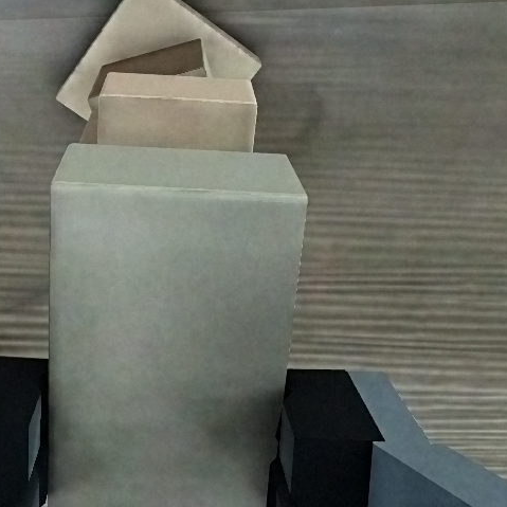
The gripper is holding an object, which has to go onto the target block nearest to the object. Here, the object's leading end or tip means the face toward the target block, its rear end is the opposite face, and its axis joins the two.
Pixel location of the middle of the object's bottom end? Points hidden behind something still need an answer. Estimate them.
[164, 345]
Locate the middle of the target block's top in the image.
[168, 249]
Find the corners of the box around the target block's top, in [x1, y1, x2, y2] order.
[90, 92, 260, 382]
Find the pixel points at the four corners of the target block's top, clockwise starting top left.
[95, 92], [260, 102], [229, 382], [90, 372]
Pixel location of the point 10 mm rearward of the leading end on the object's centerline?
[164, 395]
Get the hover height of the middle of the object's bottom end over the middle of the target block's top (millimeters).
31.7 mm
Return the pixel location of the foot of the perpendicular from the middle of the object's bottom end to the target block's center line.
[163, 368]
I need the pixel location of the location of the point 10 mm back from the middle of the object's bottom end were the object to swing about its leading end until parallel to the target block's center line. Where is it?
[162, 399]
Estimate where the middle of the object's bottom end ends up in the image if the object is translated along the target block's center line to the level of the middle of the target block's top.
[168, 231]
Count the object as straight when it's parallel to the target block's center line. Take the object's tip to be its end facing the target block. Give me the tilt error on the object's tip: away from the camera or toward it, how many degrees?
Away from the camera, 4°
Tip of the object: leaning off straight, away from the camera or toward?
Away
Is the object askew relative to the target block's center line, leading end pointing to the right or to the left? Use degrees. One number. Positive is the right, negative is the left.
-1
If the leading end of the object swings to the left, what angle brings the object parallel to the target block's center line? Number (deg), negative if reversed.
-1
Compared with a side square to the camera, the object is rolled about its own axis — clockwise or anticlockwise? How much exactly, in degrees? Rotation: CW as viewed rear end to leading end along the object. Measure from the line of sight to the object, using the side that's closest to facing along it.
clockwise, 3 degrees
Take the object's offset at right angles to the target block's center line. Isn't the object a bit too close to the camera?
Yes
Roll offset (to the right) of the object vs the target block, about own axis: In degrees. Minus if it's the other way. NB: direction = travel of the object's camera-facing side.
0
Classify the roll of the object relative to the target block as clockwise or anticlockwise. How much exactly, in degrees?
0 degrees
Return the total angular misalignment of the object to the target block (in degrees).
4 degrees
